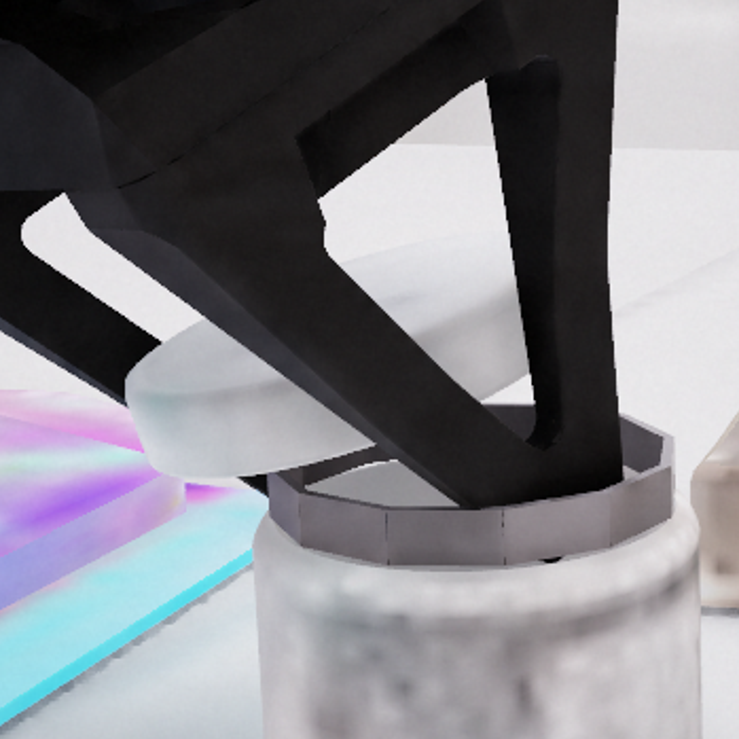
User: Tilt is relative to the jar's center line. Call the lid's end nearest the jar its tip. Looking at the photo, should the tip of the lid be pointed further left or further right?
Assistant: It should be pointed further left.
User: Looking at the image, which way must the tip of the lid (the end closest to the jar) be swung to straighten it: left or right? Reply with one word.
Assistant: left
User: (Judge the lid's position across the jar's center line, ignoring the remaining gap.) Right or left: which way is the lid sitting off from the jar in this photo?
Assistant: left
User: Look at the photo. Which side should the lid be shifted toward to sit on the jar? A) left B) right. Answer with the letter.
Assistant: B
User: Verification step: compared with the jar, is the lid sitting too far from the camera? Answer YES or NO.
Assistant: YES
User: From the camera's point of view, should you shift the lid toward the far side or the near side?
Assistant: The near side
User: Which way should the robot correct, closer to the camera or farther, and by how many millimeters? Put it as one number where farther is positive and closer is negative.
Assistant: -7.5 mm
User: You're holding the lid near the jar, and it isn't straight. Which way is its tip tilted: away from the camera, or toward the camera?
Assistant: away
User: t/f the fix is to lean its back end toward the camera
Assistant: false
